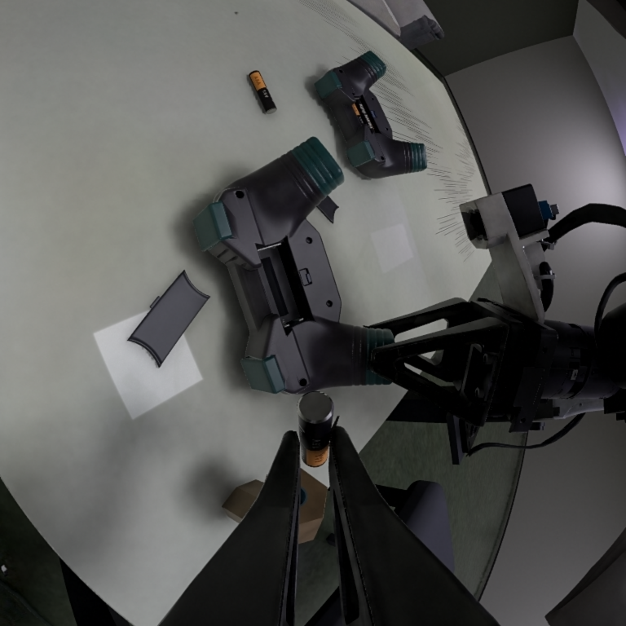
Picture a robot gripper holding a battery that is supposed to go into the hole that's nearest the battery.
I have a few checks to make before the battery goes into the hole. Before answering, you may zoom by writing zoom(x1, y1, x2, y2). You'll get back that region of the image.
zoom(190, 370, 380, 560)
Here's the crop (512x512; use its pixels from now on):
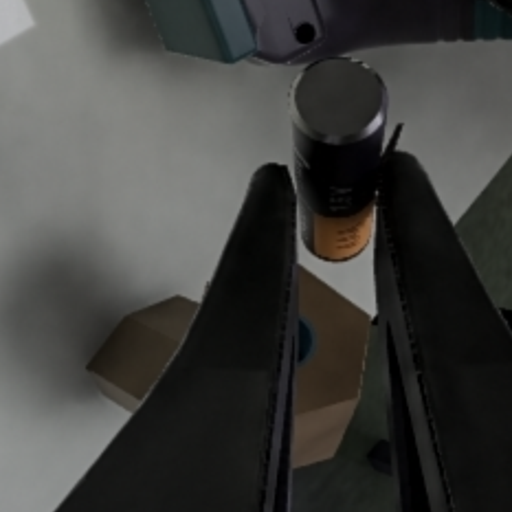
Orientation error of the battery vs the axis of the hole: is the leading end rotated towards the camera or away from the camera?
away
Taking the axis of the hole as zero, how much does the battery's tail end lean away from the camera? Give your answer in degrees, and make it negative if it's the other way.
-18
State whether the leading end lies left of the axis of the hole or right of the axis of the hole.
right
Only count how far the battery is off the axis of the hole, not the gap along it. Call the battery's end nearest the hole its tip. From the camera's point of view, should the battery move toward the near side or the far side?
Toward the near side.
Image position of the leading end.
x=335, y=233
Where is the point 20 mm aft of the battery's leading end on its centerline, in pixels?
x=336, y=184
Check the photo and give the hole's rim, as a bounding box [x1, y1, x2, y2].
[248, 312, 311, 366]
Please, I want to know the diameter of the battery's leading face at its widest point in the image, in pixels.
68 px
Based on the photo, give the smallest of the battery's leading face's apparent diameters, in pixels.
62 px
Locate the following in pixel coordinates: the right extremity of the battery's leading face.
x=369, y=239
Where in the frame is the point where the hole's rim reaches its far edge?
x=286, y=313
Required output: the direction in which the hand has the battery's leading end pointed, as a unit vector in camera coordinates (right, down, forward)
[0.00, 0.69, 0.72]
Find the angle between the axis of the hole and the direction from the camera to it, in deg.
28°
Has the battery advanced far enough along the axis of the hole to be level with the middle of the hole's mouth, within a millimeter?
no
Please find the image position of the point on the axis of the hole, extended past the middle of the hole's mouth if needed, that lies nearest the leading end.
x=301, y=242
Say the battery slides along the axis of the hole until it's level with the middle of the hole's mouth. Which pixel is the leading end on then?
x=309, y=330
